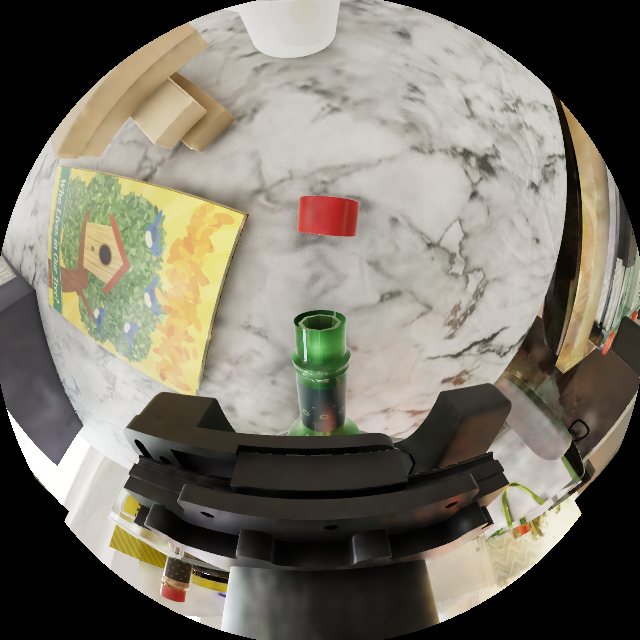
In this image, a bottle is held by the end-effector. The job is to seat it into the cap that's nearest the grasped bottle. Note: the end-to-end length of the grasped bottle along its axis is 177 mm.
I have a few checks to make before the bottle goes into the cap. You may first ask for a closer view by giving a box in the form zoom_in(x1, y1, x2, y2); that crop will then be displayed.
zoom_in(180, 190, 480, 490)
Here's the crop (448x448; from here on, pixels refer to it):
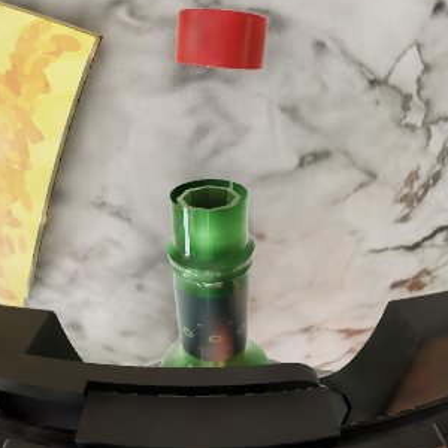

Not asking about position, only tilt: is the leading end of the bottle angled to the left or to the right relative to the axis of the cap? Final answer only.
Left

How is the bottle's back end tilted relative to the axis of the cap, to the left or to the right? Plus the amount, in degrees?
Right, 7°

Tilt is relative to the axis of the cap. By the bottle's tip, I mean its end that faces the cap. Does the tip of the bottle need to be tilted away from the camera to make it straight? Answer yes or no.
no

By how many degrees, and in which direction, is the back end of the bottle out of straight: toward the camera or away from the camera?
4°, toward the camera

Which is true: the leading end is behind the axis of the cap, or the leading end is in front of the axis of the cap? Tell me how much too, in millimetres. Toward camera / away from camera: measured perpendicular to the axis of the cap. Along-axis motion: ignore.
Can't tell exactly from this view: somewhere between 24.0 mm in front and 3.0 mm in front. A closer look or another angle would help.
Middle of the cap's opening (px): [219, 63]
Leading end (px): [208, 193]
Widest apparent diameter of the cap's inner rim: 85 px
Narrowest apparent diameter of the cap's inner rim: 7 px
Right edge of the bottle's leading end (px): [247, 192]
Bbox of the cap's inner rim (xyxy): [176, 59, 261, 69]
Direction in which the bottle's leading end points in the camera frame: [-0.03, -0.92, -0.39]
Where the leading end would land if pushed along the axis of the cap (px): [220, 65]
